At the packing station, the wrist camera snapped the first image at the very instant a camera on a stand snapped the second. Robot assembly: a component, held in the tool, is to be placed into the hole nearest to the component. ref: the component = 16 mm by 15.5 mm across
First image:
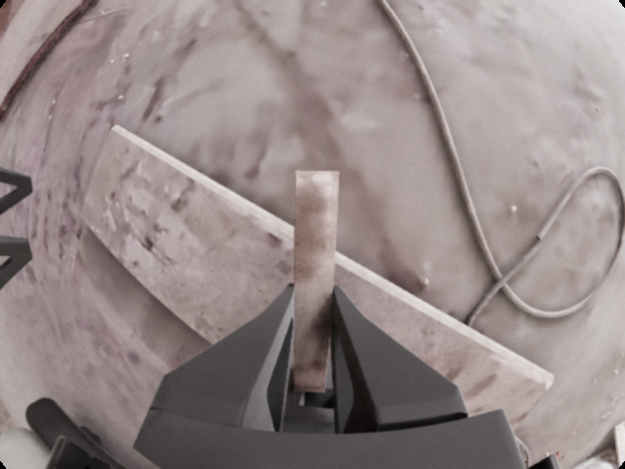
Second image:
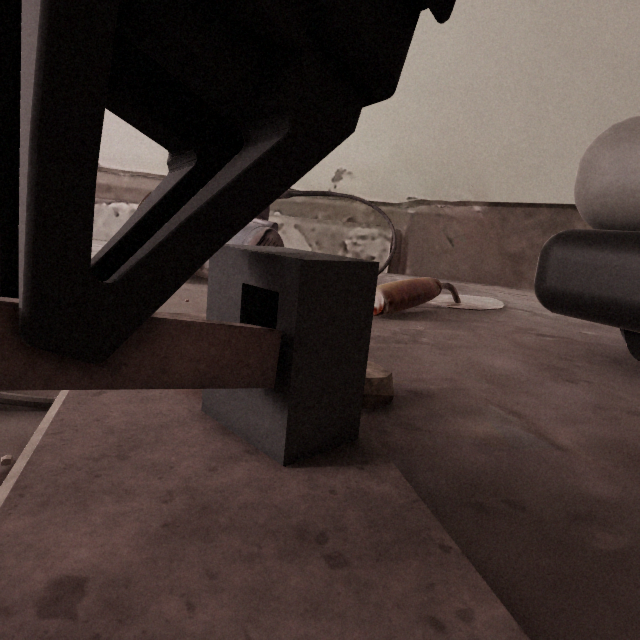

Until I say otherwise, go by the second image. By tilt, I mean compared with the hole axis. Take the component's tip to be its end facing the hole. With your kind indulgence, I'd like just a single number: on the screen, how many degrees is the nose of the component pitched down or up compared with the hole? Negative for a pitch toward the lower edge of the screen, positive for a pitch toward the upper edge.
-9°
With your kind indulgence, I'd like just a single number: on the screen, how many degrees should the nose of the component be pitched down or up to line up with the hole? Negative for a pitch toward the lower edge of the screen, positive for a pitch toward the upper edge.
+9°
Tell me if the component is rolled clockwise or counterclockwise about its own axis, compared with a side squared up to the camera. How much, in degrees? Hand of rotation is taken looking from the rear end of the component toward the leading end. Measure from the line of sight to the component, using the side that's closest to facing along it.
clockwise, 7 degrees
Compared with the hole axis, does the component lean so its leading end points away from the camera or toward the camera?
away
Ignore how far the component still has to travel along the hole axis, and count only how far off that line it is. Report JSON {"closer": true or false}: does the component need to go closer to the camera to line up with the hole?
{"closer": false}
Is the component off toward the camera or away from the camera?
toward the camera
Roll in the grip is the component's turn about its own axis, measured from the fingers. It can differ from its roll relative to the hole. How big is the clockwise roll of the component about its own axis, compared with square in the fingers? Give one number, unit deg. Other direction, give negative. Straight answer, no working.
2
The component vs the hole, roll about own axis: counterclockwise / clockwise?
counterclockwise
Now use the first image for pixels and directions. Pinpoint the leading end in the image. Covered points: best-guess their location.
[310, 382]
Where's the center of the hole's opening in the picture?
[318, 397]
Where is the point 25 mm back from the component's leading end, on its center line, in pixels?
[311, 346]
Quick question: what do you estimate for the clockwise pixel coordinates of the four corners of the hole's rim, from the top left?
[304, 385], [337, 389], [334, 409], [298, 405]
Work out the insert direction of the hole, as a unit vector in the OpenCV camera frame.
[-0.04, 1.00, 0.07]
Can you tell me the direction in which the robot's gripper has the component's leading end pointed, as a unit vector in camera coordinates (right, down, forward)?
[-0.03, 0.97, 0.23]
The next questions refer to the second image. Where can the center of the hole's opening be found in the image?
[257, 316]
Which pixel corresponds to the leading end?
[261, 354]
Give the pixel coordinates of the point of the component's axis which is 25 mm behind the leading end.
[178, 350]
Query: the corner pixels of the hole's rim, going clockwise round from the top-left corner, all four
[242, 282], [279, 292], [274, 353], [238, 338]
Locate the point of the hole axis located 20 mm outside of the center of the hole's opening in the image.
[194, 321]
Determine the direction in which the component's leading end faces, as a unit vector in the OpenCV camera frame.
[0.71, 0.10, 0.70]
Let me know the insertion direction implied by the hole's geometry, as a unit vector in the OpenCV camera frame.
[0.72, -0.07, 0.69]
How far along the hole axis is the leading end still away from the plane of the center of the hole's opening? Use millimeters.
2.3 mm
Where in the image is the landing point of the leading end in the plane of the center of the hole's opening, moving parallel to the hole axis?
[267, 353]
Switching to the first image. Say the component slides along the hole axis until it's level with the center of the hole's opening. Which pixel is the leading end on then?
[310, 385]
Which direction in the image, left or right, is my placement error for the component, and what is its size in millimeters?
Left, 4.9 mm
